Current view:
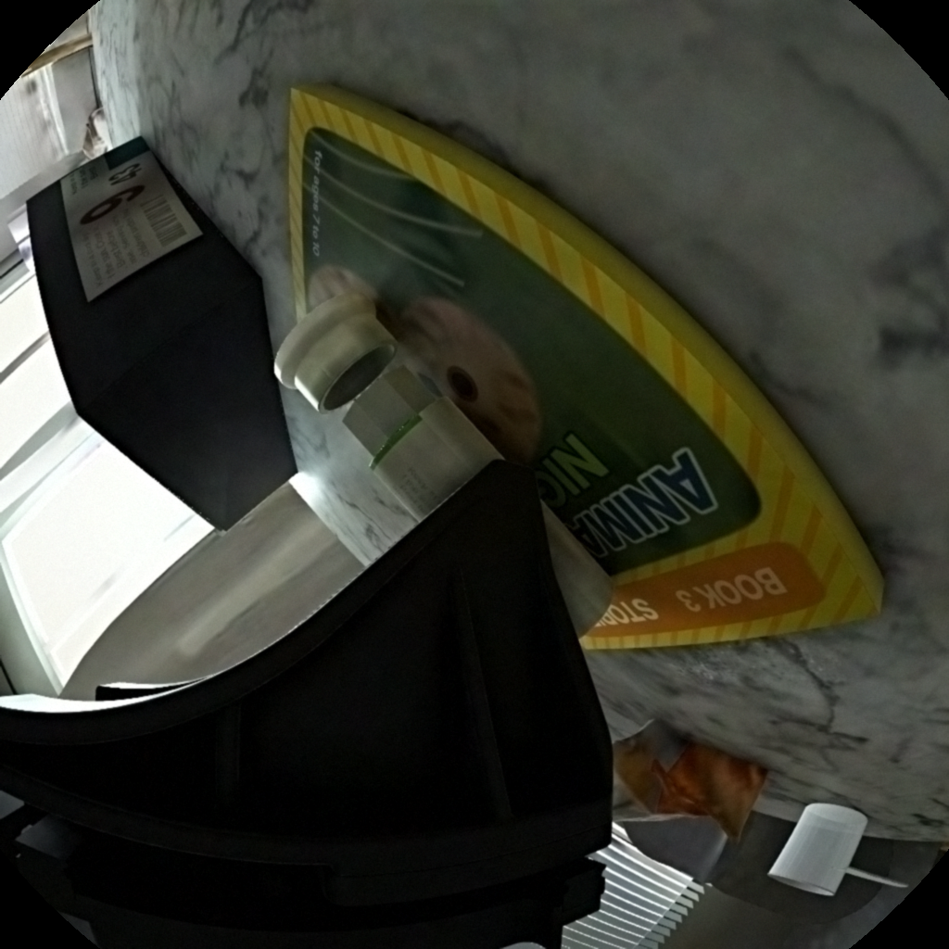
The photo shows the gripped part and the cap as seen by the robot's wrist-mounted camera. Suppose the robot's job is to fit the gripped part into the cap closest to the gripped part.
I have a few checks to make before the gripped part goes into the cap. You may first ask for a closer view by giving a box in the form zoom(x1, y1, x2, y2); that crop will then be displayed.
zoom(280, 310, 500, 530)
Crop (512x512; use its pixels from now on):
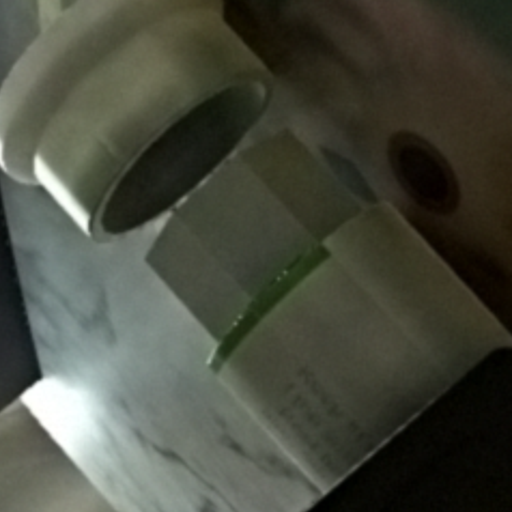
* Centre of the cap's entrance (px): [184, 159]
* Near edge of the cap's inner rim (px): [161, 133]
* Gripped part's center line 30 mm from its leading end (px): [391, 386]
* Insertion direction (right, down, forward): [-0.68, -0.73, -0.06]
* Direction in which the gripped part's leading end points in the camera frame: [-0.67, -0.74, -0.05]
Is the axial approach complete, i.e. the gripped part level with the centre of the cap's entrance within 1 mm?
No
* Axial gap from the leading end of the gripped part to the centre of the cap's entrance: 6 mm
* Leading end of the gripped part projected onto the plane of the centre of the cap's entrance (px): [187, 162]
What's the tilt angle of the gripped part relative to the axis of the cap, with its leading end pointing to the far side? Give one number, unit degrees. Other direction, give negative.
+1
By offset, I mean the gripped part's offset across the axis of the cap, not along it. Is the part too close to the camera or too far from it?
Too far
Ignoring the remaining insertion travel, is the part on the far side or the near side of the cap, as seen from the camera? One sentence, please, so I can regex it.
It is on the far side.
